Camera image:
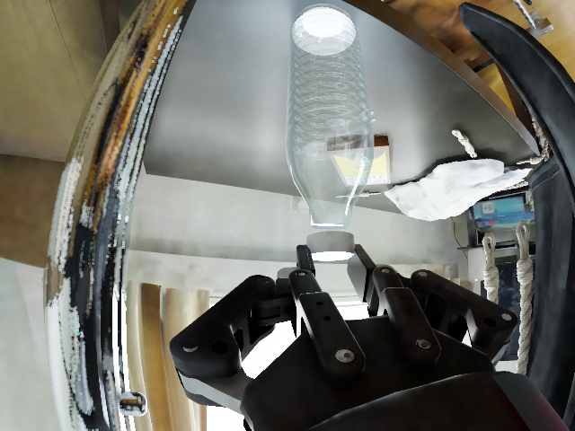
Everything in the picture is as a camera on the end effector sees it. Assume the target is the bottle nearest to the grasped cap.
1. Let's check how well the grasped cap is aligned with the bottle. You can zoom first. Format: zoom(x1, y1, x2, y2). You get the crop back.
zoom(290, 190, 390, 290)
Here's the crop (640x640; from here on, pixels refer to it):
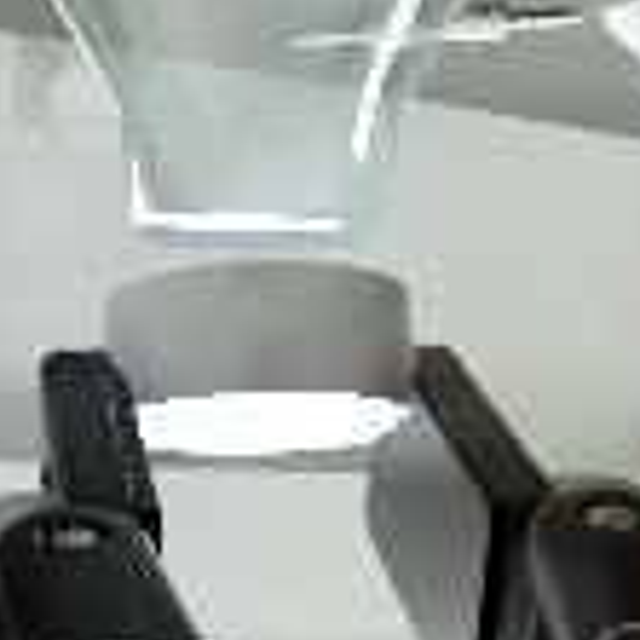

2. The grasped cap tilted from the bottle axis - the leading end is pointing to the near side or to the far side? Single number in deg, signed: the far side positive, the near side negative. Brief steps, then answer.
If it were straight, the grasped cap would be seen about 82° from end-on
It's seen about 75° from end-on
Its back end leans 82 - 75 = 7° to the near side, so its leading end points to the far side
Answer: +7
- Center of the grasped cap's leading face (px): x=257, y=303
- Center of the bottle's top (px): x=261, y=229
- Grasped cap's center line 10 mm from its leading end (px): x=260, y=405
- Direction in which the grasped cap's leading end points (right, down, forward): [0.02, -0.94, 0.33]
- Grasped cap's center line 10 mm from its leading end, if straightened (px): x=256, y=406
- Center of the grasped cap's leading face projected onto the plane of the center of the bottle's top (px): x=257, y=230
